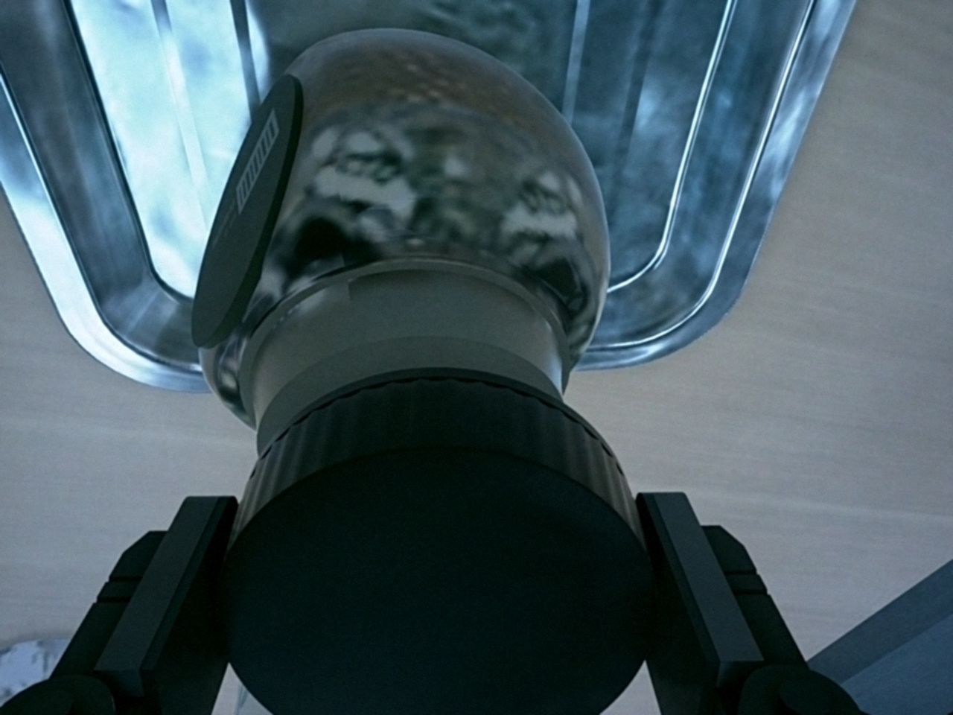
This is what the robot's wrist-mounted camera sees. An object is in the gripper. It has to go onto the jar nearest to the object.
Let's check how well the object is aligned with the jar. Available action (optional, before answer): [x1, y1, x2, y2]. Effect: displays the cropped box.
[120, 165, 670, 715]
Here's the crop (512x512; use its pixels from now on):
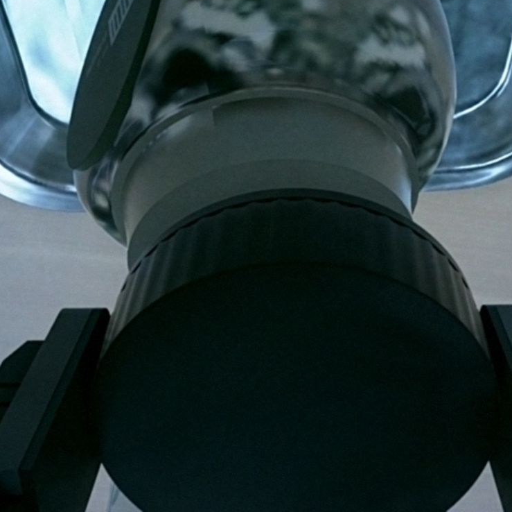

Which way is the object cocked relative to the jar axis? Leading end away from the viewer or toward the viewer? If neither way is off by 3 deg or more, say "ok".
Away

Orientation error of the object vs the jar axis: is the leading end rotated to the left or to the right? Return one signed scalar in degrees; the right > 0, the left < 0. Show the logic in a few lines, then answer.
Leading end at (297,344)
10 mm back along its center line: (296,385)
If it were straight, that would be at (302,397)
The difference has a component of 5.4 px to the left
At about 6.08 px/mm, that's 5.4 / 6.08 = 0.9 mm
Its rear end leans asin(0.9 / 10) = 5° that way, so its leading end points to the right
=> 5
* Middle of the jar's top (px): (274,259)
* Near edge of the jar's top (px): (263,158)
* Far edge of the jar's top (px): (283,336)
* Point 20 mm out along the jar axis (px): (283,351)
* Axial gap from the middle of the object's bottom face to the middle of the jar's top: 18.9 mm
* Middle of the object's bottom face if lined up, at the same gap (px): (282,346)
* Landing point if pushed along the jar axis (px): (288,258)
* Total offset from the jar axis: 2.6 mm
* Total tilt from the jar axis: 19 deg
